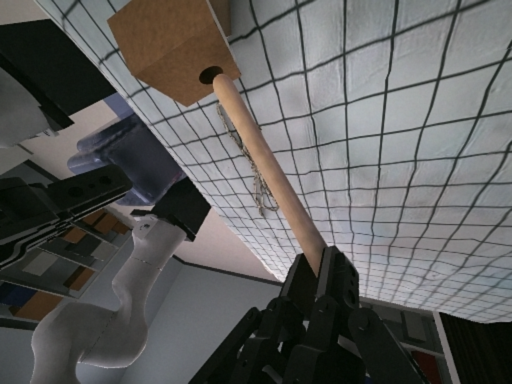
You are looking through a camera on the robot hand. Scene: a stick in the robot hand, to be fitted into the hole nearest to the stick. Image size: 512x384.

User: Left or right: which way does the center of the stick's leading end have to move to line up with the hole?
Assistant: Left

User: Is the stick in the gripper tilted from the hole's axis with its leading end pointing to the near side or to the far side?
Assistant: Far side

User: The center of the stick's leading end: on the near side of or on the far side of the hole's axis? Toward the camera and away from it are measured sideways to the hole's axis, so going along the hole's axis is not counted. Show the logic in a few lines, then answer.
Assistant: Leading end at [219, 80], hole at [211, 75]
Gap along the axis ≈ 14.8 mm
Pushed straight in, it lands at [212, 63]
Its miss has a component of 11.1 px to the near side
Scale that way ≈ 0.78 px/mm
Offset = 11.1 / 0.78 = 14.2 mm
Answer: Near side

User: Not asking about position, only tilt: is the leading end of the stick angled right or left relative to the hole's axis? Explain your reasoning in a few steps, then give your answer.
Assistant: Leading end at [219, 80]
50 mm back along its center line: [248, 130]
If it were straight, that would be at [243, 137]
The difference has a component of 6.2 px right
At about 1.22 px/mm, that's 6.2 / 1.22 = 5.1 mm
Its rear end leans asin(5.1 / 50) = 6° that way, so its leading end points left
Answer: Left

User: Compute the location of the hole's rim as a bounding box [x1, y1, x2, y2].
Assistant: [199, 66, 223, 84]

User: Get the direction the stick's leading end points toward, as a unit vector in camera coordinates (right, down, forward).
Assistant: [-0.47, -0.87, 0.12]

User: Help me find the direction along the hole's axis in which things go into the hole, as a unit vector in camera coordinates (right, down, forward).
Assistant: [-0.39, -0.92, -0.07]
